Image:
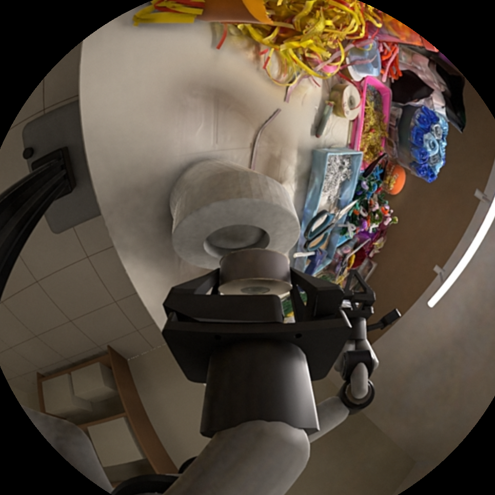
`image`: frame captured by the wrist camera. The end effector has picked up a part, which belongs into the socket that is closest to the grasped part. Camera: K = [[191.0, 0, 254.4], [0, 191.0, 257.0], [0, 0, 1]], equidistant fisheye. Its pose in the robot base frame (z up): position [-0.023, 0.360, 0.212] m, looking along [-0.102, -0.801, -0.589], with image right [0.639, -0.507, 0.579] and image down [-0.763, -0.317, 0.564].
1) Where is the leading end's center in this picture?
[254, 264]

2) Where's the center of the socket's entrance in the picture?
[237, 244]

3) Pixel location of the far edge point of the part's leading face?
[255, 275]

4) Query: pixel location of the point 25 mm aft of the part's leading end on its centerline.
[255, 288]

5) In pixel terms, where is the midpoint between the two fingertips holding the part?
[254, 273]

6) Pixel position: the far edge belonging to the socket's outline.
[240, 259]

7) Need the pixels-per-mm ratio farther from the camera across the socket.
0.5

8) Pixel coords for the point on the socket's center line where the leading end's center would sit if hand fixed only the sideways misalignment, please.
[239, 267]

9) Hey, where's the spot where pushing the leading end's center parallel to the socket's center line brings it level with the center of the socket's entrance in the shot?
[250, 241]

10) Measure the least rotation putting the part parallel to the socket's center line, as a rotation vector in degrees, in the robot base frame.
[1, 7, 1]

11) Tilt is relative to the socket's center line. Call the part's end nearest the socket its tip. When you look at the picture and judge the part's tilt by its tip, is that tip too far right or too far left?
The tip is too far right.

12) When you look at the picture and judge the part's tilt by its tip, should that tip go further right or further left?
The tip should go further left.

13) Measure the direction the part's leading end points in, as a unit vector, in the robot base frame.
[0.64, -0.03, -0.77]

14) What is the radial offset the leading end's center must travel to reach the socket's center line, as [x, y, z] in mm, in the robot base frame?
[-12.1, 4.7, -7.8]

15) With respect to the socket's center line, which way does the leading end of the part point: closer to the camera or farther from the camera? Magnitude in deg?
Closer, 2°

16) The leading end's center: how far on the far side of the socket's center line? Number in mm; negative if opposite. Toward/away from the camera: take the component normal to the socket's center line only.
-3.1

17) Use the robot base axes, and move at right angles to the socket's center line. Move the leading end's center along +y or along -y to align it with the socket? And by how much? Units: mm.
+y, 4.7 mm
